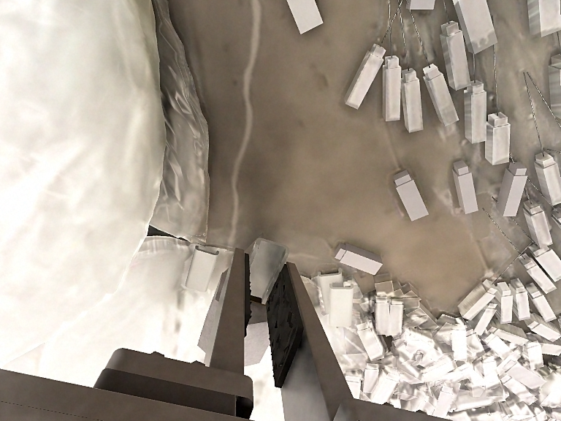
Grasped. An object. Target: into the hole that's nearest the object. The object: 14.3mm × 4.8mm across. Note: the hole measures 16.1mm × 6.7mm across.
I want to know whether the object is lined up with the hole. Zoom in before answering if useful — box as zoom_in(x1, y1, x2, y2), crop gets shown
zoom_in(180, 220, 310, 350)
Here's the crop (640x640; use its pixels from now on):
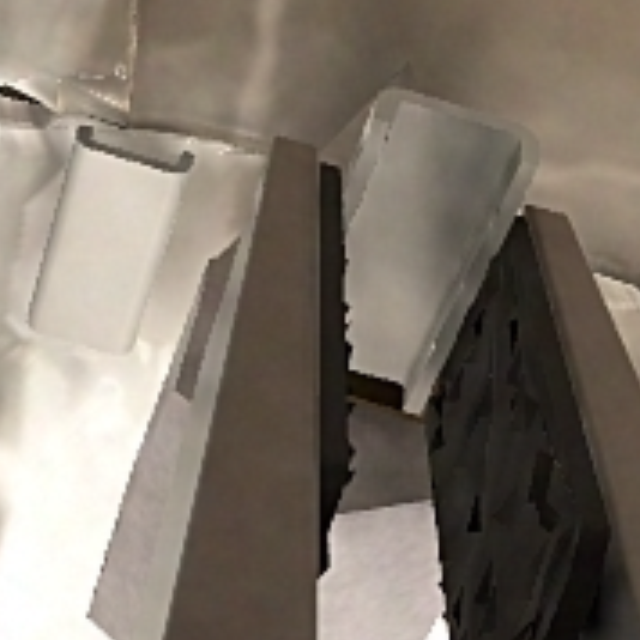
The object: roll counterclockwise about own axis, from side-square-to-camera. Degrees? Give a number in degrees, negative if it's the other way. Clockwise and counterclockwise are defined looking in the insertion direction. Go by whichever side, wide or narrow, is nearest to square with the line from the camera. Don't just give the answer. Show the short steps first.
Across its leading end, its midline runs from [272, 355] to [421, 395]
Square to the camera, that would run from [276, 343] to [419, 407]
So it's rolled about 12° counterclockwise
Answer: 12
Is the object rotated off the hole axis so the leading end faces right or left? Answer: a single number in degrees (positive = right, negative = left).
0
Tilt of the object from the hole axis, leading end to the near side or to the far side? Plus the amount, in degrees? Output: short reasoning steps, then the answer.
If it were straight, the object would be seen about 46° from end-on
It's seen about 44° from end-on
Its tail end leans 46 - 44 = 2° to the near side, so its leading end points to the far side
Answer: 2 degrees to the far side
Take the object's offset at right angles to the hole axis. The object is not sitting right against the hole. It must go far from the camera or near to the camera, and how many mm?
Far from the camera, by 4.0 mm.
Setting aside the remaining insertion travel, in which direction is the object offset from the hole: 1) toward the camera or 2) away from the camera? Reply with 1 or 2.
1
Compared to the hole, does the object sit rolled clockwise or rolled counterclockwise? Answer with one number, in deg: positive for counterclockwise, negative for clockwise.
3
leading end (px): [347, 375]
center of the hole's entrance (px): [352, 369]
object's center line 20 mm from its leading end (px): [415, 222]
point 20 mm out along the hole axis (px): [420, 215]
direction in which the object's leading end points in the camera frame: [-0.33, 0.78, 0.53]
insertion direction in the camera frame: [-0.34, 0.79, 0.51]
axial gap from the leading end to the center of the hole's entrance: 2.8 mm
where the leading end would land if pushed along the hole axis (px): [338, 396]
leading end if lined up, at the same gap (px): [361, 348]
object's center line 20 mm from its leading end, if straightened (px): [417, 217]
